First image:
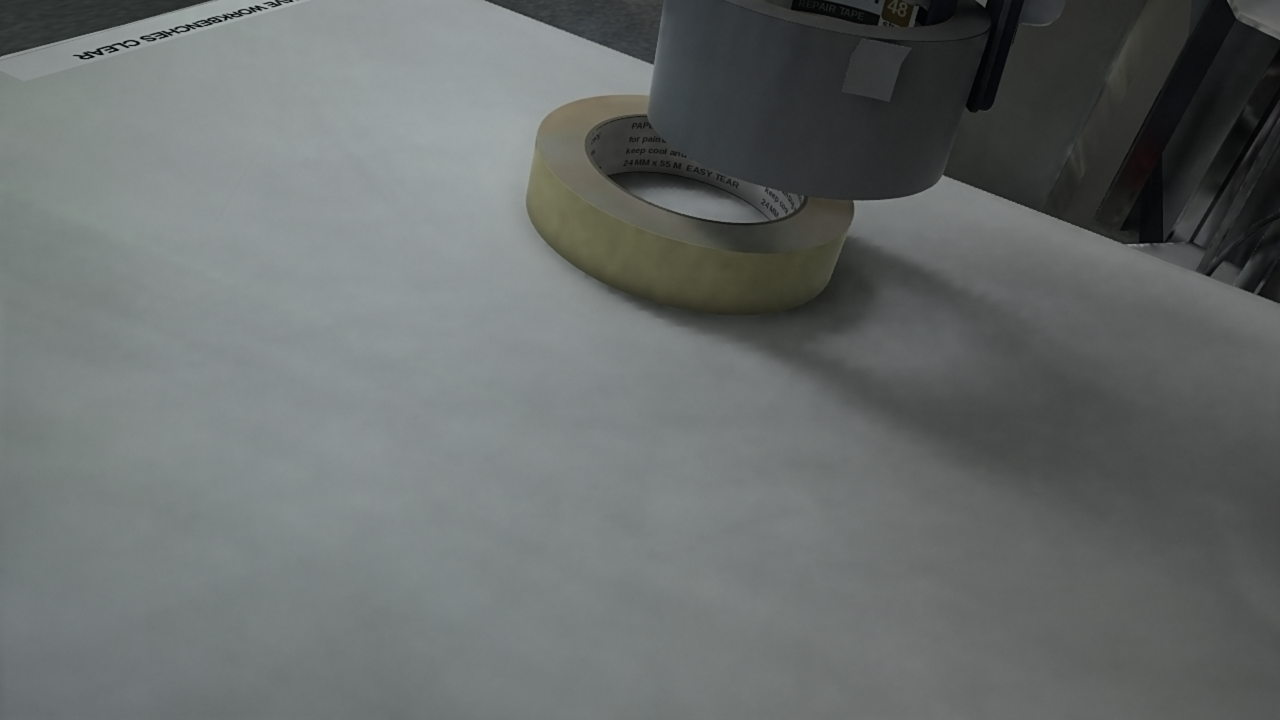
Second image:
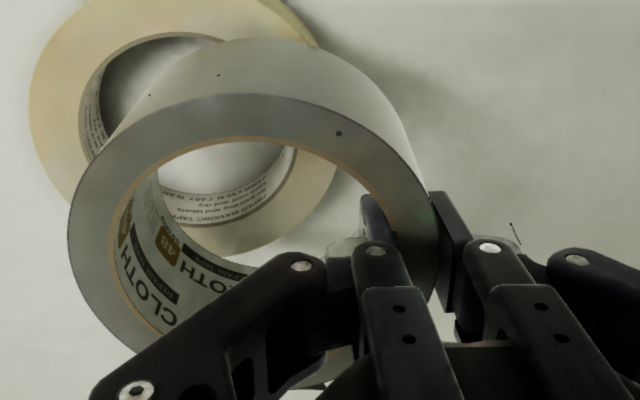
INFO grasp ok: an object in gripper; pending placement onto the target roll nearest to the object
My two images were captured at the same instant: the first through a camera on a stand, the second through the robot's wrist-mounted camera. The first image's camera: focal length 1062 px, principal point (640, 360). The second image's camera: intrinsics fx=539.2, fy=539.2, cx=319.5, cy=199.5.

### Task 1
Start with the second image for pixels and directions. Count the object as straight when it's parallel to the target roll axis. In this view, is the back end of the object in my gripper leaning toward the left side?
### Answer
Yes
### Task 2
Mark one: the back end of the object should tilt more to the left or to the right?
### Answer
right
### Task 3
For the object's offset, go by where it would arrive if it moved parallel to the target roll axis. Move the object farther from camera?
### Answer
No
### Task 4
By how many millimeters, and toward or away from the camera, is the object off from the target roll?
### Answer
1 mm away from the camera.
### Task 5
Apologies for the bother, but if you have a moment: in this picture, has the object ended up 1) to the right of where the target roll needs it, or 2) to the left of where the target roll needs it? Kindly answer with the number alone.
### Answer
1
